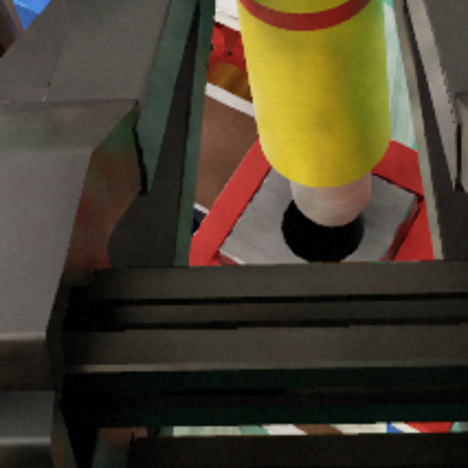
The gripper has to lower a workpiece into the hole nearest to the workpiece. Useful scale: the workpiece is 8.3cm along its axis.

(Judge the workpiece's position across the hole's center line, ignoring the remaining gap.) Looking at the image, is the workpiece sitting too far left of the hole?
No
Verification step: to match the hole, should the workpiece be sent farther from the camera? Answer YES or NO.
NO
